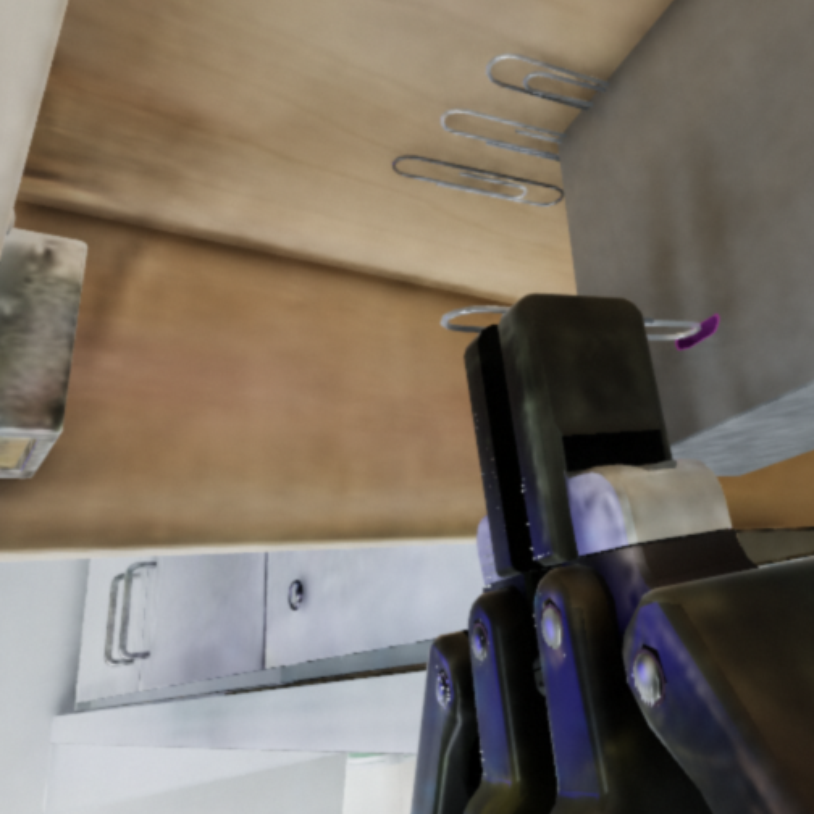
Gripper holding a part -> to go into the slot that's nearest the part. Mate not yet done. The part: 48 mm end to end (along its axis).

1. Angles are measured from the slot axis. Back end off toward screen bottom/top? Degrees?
Toward screen bottom, 3.3°
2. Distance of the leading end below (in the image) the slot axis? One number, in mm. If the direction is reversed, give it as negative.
-0.4
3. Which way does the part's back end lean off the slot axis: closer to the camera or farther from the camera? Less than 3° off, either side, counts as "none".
none
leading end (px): (695, 332)
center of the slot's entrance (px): (697, 334)
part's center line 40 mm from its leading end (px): (491, 323)
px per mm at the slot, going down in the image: 5.5
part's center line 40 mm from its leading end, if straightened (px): (490, 308)
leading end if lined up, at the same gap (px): (693, 334)
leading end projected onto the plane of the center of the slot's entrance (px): (698, 332)
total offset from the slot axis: 0.6 mm
